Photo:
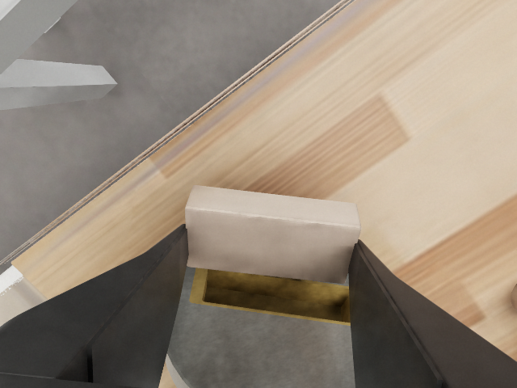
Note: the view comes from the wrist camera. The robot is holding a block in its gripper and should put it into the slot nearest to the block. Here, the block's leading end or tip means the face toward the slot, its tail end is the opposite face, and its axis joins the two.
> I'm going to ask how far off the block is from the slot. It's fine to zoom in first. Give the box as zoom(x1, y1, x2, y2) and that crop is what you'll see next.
zoom(120, 88, 420, 388)
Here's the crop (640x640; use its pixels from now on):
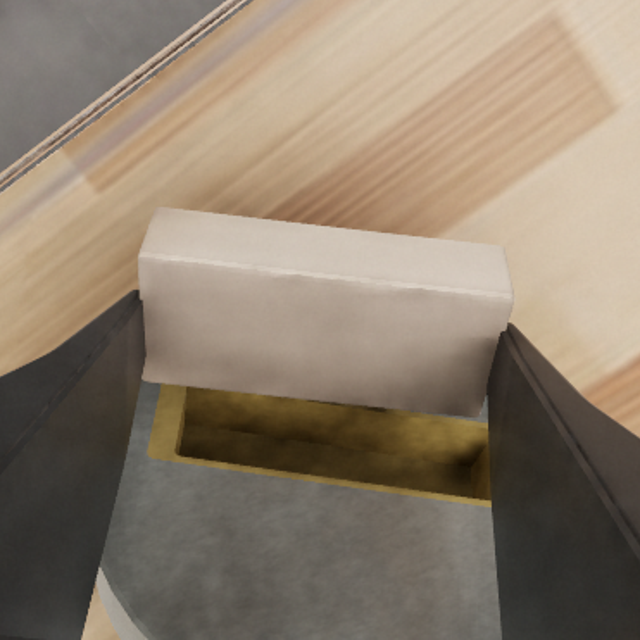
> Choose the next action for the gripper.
Swing the block's tail end 7 deg to the right and 13 deg nearer to the camera, pivoting on its leading end. Shift the block 9.0 mm to the right and 4.5 mm nearer to the camera. Then slide it straight in.
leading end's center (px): (312, 373)
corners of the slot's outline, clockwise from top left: (187, 382), (496, 429), (501, 503), (173, 455)
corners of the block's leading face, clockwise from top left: (156, 329), (472, 364), (480, 421), (140, 383)
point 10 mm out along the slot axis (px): (350, 416)
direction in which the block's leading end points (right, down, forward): [-0.08, 0.81, 0.58]
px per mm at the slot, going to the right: 5.4
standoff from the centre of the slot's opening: 11.7 mm
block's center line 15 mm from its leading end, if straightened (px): (325, 328)
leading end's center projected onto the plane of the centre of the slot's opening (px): (302, 404)
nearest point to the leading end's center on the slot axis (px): (352, 412)
